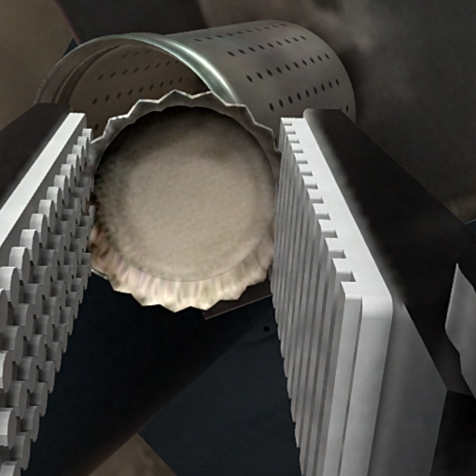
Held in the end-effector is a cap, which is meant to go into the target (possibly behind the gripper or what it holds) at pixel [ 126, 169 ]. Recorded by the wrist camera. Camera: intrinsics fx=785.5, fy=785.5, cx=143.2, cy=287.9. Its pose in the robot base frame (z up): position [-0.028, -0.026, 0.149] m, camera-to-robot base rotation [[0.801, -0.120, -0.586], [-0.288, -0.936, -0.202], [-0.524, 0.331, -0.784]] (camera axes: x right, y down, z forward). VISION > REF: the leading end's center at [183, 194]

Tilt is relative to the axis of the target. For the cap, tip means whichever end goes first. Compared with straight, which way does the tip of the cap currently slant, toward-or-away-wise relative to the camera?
Away from the camera

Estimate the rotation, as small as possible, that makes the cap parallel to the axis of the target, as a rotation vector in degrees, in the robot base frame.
[-10, -26, 0]

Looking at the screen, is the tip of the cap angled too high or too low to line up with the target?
Too high

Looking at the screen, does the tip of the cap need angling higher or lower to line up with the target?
Lower

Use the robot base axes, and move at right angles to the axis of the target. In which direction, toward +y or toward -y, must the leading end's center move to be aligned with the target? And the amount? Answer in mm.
5 mm +y

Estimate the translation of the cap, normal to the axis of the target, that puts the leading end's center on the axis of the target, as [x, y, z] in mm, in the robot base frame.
[-11.6, 4.8, 0.0]

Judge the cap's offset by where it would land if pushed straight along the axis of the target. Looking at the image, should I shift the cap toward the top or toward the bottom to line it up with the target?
Shift it toward the top of the image.

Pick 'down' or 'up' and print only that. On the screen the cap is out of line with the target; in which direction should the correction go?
up

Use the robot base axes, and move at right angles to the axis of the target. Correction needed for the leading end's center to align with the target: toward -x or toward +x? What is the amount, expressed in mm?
12 mm -x

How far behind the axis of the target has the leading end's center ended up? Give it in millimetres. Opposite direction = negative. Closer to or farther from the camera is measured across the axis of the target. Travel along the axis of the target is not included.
-11

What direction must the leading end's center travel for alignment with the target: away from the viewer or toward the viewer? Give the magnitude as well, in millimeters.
11 mm away

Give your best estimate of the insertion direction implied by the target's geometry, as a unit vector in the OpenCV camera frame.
[0.52, -0.33, 0.78]

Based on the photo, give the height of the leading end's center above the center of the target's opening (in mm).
5

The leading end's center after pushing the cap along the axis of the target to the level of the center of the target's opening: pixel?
[202, 185]

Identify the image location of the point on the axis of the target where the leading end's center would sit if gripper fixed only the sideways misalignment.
[106, 177]

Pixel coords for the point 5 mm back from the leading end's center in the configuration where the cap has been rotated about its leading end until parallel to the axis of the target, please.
[165, 203]
